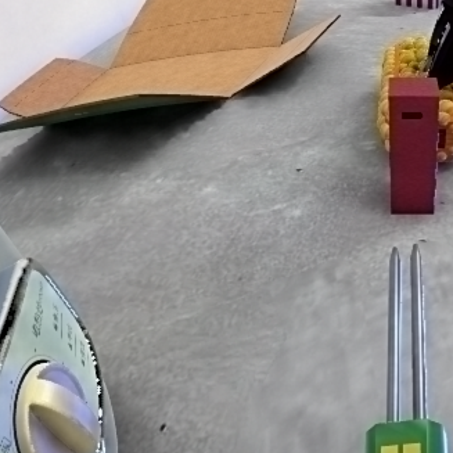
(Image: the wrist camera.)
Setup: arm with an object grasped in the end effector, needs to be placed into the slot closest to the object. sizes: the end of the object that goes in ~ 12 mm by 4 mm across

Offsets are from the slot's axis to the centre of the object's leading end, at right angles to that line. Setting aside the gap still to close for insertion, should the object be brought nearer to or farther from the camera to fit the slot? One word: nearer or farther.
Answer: farther

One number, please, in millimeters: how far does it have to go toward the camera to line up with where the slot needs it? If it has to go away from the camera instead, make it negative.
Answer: -2 mm

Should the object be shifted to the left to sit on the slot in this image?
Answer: No

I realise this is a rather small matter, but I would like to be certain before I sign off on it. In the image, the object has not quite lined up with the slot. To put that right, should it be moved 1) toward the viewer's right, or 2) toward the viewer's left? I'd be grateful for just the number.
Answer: 1

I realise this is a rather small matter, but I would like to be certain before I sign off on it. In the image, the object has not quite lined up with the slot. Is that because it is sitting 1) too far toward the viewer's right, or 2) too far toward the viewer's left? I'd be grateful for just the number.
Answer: 2

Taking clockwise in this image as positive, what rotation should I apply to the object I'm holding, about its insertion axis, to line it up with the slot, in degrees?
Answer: +12°
